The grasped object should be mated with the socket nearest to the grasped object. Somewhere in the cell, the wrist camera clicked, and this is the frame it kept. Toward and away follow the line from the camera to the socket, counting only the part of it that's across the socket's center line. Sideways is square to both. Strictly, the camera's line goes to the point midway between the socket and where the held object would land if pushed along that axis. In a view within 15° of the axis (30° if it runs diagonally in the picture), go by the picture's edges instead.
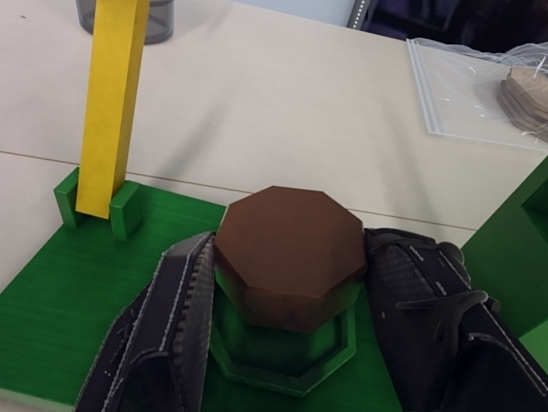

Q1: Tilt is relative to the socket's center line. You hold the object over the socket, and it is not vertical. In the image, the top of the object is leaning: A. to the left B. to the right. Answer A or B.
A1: A
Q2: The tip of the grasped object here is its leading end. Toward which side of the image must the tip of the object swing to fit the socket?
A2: Left
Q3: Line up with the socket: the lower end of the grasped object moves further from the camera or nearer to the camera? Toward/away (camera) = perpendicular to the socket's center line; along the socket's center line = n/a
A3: nearer
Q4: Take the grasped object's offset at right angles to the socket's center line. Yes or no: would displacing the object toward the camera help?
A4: Yes
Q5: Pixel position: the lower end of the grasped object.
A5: (287, 269)
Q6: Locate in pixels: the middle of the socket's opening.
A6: (279, 300)
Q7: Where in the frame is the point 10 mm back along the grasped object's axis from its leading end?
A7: (289, 249)
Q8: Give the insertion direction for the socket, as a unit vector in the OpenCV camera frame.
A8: [-0.20, 0.72, 0.66]
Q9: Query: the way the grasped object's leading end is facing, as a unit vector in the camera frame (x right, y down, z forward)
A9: [-0.03, 0.77, 0.64]
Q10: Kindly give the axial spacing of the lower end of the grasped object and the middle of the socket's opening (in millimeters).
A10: 10.4
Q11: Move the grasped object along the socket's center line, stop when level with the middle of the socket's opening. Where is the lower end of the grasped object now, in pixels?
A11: (280, 286)
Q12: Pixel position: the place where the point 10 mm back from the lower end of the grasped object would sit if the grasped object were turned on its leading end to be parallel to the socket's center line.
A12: (295, 250)
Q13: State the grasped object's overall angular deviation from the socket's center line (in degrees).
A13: 10
